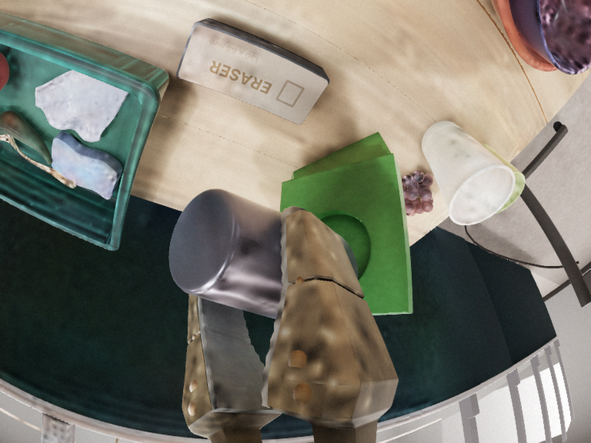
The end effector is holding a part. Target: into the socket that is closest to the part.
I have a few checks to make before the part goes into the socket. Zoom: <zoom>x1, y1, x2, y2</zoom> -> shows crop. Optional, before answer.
<zoom>140, 140, 440, 440</zoom>
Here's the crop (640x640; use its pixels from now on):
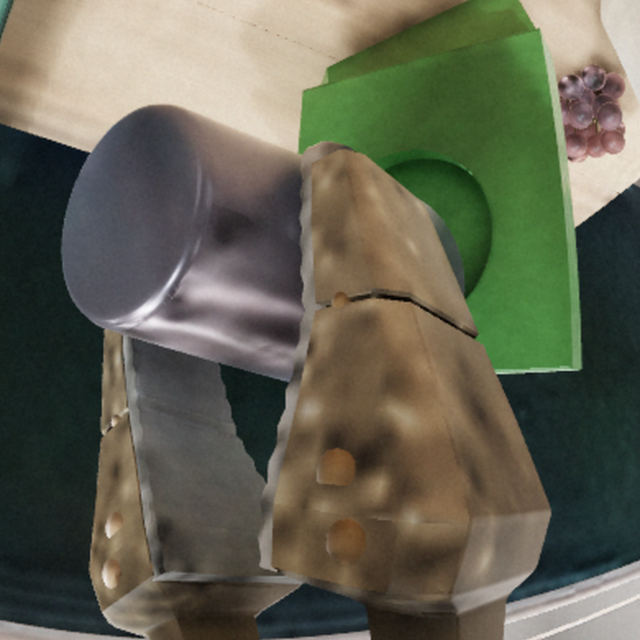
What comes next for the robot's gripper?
Shift the part 24.0 mm toward the top of the picture and 10.0 mm to the far side. Then slide it straight in.
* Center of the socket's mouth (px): [401, 237]
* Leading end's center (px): [362, 291]
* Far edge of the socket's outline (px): [330, 210]
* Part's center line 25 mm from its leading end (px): [323, 279]
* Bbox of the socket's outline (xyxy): [321, 149, 492, 332]
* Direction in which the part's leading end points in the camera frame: [0.53, 0.32, 0.78]
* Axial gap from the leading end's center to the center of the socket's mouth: 27.8 mm
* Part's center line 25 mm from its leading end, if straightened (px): [323, 279]
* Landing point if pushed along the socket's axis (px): [397, 302]
